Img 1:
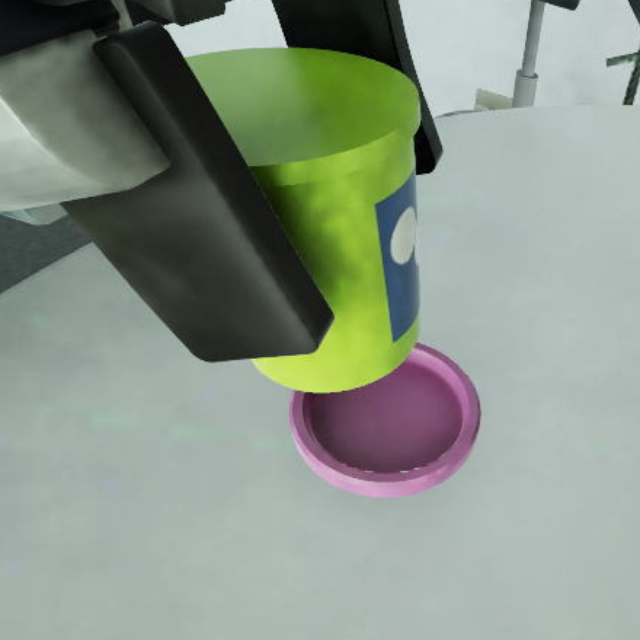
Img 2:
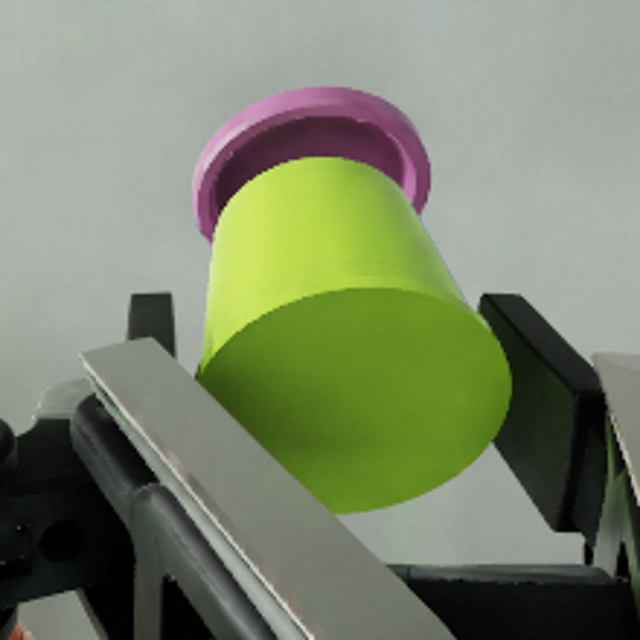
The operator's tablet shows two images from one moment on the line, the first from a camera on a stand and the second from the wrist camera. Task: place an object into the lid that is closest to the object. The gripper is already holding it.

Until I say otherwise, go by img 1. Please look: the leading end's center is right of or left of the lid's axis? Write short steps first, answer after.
Leading end at (338, 334), lid at (387, 402)
Gap along the axis ≈ 23.7 mm
Pushed straight in, it lands at (349, 404)
Its miss has a component of 38.1 px left
Scale that way ≈ 4.07 px/mm
Offset = 38.1 / 4.07 = 9.4 mm
So: left
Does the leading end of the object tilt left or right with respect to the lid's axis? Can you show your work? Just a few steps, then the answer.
Leading end at (338, 334)
30 mm back along its center line: (300, 198)
If it were straight, that would be at (319, 203)
The difference has a component of 19.4 px left
At about 6.14 px/mm, that's 19.4 / 6.14 = 3.2 mm
Its back end leans asin(3.2 / 30) = 6° that way, so its leading end points right
So: right
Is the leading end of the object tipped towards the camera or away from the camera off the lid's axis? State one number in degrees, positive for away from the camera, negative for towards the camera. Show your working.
Leading end at (338, 334)
30 mm back along its center line: (300, 198)
If it were straight, that would be at (319, 203)
The difference has a component of 5.9 px away from the camera
At about 3.11 px/mm, that's 5.9 / 3.11 = 1.9 mm
Its back end leans asin(1.9 / 30) = 4° that way, so its leading end points towards the camera
So: -4
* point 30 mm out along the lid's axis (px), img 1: (381, 310)
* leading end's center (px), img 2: (313, 236)
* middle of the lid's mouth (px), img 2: (311, 196)
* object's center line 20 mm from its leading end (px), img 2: (332, 300)
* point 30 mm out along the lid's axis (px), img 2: (331, 293)
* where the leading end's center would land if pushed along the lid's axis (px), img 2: (299, 163)
